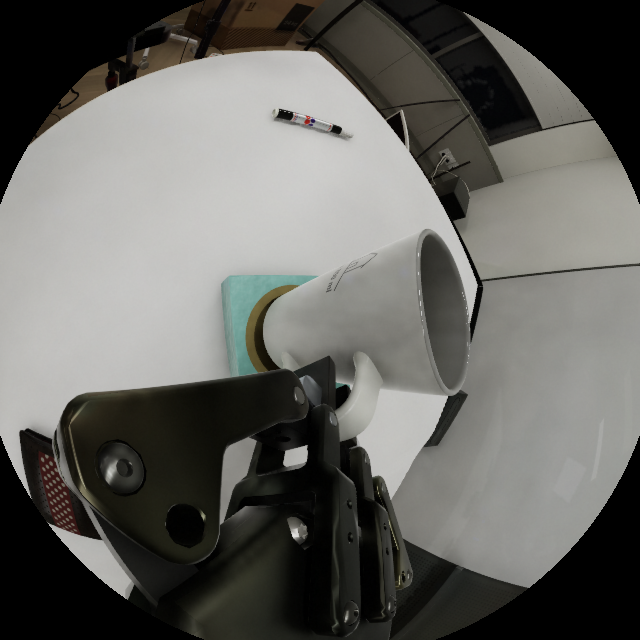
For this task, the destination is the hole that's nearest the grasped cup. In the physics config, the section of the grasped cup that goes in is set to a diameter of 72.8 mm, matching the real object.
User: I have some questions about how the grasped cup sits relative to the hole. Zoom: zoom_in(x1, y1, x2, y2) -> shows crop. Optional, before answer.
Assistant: zoom_in(120, 150, 480, 510)
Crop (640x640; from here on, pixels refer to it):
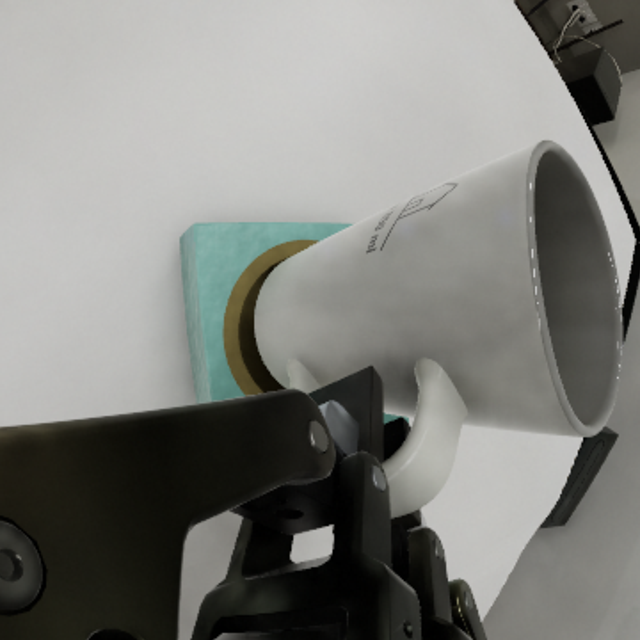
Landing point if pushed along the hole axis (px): [309, 325]
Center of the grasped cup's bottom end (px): [317, 325]
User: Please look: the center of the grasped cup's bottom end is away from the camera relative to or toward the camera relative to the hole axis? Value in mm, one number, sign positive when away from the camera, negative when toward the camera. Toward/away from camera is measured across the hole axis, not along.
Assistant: -1.7
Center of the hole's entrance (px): [312, 332]
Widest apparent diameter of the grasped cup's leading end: 146 px
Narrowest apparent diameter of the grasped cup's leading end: 117 px
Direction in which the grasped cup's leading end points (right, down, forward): [-0.66, 0.13, 0.74]
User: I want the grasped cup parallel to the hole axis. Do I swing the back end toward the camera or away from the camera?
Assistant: Toward
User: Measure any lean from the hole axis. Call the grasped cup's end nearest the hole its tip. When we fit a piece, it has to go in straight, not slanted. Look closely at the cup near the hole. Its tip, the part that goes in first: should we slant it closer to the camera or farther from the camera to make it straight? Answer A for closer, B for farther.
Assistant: B
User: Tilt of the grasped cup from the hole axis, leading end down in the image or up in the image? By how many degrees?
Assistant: Down, 5°
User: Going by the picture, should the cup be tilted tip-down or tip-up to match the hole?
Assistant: tip-up
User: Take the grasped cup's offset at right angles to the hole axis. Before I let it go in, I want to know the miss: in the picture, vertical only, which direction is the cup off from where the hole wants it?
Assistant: Up
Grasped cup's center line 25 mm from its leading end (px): [352, 320]
